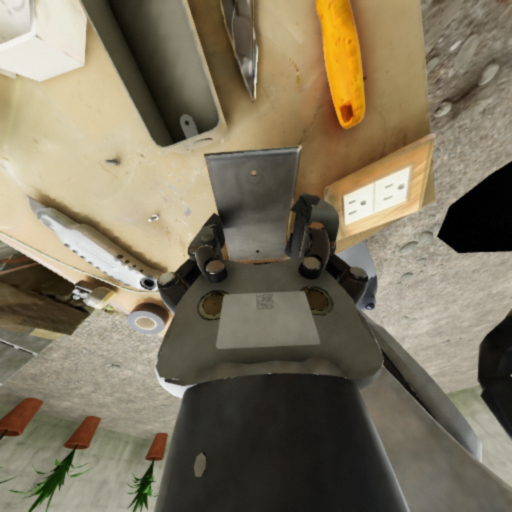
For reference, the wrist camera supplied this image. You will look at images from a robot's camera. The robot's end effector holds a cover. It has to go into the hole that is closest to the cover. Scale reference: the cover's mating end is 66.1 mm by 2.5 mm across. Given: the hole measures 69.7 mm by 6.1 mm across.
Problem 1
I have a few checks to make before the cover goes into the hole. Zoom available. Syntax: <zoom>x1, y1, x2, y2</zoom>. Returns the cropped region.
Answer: <zoom>150, 120, 340, 310</zoom>
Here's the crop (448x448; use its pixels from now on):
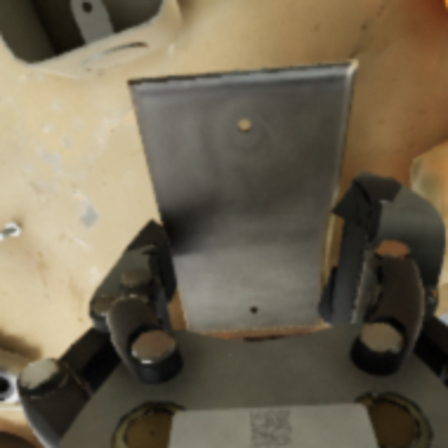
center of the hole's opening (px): (260, 341)
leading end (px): (254, 329)
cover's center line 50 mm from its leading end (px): (251, 245)
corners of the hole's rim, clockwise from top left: (190, 342), (327, 332), (330, 341), (190, 351)
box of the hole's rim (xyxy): [190, 332, 330, 351]
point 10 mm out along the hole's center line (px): (259, 328)
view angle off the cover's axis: 42 degrees
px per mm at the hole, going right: 2.0
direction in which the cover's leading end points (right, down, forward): [0.03, 0.69, 0.72]
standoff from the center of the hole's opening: 4 mm
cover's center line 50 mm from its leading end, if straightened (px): (250, 246)
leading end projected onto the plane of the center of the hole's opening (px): (254, 334)
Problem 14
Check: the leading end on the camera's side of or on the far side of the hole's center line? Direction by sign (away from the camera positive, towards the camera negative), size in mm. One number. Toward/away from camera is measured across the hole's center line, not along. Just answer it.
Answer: +5
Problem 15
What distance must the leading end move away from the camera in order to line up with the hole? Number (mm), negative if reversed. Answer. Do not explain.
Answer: -5
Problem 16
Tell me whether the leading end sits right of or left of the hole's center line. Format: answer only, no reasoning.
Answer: left
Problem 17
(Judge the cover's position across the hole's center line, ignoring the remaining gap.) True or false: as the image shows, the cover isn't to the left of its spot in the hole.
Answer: False
